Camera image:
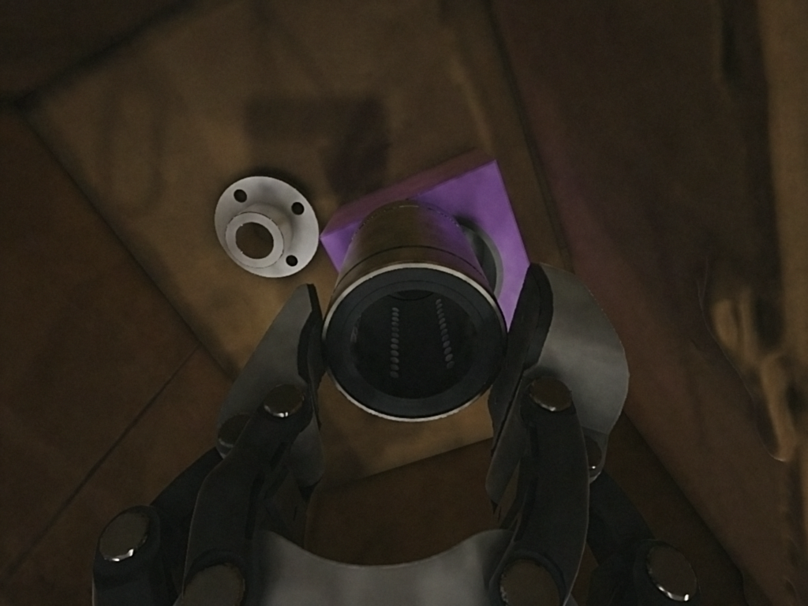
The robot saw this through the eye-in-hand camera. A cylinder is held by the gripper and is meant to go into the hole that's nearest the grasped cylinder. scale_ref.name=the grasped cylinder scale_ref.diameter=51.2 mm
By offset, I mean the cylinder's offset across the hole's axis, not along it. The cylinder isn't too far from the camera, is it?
No, it isn't.

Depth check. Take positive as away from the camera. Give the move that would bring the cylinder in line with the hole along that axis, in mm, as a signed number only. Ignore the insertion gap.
+11.3

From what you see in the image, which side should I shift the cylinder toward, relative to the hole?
The right

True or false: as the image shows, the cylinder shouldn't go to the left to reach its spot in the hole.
True
